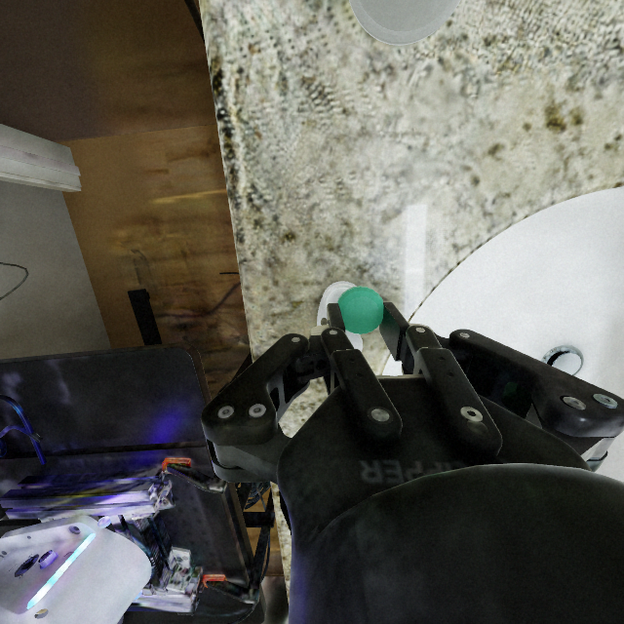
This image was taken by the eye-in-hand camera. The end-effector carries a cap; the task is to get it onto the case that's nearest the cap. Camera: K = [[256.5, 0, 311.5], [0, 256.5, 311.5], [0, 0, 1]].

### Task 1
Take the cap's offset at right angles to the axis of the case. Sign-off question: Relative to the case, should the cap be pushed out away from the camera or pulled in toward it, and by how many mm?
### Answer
In toward the camera, 4.5 mm
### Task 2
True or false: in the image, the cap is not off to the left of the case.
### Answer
True
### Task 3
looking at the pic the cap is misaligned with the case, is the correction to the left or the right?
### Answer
to the left
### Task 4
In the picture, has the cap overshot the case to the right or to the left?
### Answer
It has overshot to the right.
